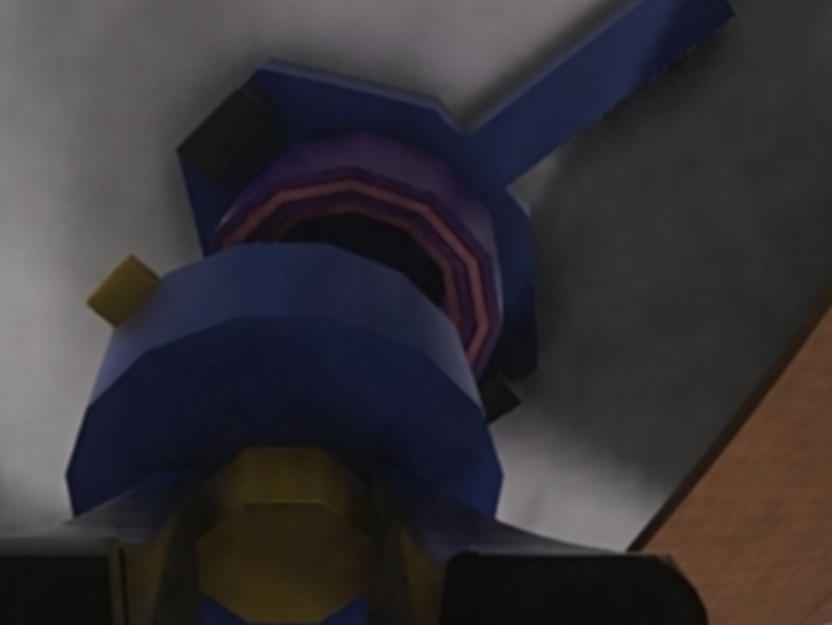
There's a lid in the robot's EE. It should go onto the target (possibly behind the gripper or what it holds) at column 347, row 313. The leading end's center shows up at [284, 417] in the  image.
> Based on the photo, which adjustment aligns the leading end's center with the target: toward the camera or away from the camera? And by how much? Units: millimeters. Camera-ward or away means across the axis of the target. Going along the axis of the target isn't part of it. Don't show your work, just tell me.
toward, 11 mm
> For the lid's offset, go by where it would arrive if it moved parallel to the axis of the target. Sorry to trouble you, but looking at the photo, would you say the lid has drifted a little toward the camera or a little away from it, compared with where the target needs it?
away
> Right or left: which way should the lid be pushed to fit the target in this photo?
It should be pushed to the right.
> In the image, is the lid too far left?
Yes
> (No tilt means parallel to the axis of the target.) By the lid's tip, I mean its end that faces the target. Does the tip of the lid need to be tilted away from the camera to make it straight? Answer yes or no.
no
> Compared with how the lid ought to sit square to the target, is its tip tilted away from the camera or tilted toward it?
Away from the camera
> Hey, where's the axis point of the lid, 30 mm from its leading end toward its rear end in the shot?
[284, 525]
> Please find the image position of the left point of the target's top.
[201, 265]
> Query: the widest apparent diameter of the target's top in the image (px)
304 px
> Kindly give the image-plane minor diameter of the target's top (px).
264 px
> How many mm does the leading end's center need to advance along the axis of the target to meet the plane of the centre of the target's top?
26 mm
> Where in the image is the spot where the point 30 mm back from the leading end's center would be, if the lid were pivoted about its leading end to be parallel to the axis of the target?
[246, 523]
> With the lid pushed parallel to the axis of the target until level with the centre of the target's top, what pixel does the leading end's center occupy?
[310, 347]
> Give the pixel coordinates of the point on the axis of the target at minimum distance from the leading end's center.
[326, 380]
